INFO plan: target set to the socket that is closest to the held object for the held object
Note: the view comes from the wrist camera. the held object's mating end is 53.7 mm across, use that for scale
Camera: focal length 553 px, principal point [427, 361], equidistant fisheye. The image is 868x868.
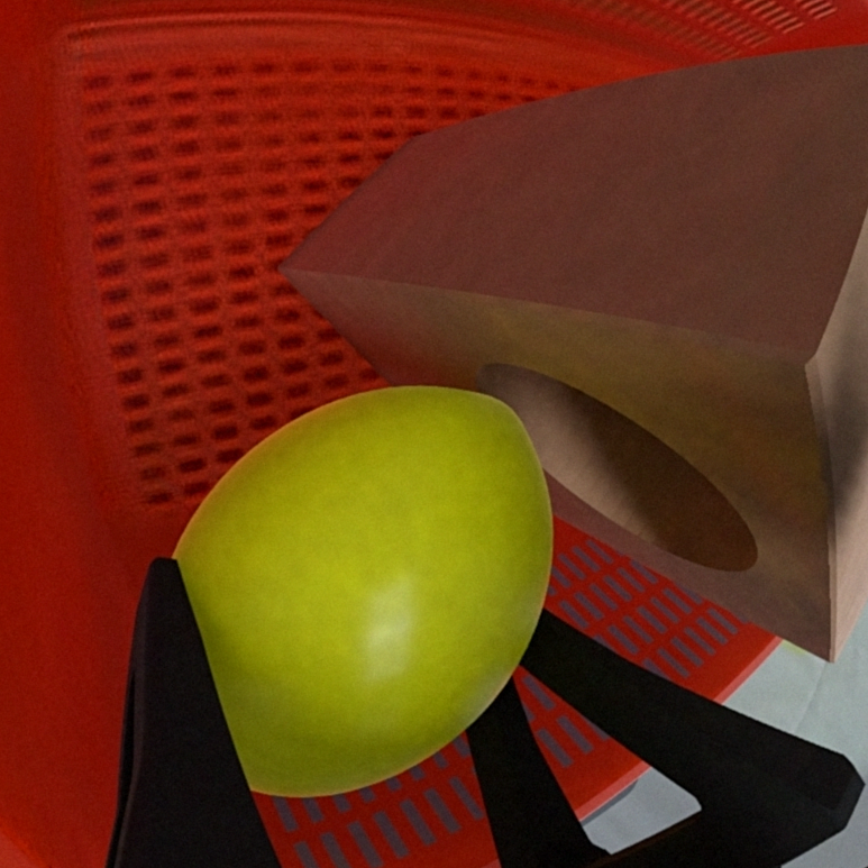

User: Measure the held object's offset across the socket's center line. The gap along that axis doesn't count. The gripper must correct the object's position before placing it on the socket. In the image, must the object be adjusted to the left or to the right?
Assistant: To the right
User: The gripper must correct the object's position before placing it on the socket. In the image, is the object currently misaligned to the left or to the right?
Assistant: To the left
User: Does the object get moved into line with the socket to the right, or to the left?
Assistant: right
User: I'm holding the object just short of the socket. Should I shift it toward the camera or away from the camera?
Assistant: I should shift it away from the camera.
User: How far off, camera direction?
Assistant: 5.8 mm too close to the camera.
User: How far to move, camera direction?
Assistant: 5.8 mm away from the camera.
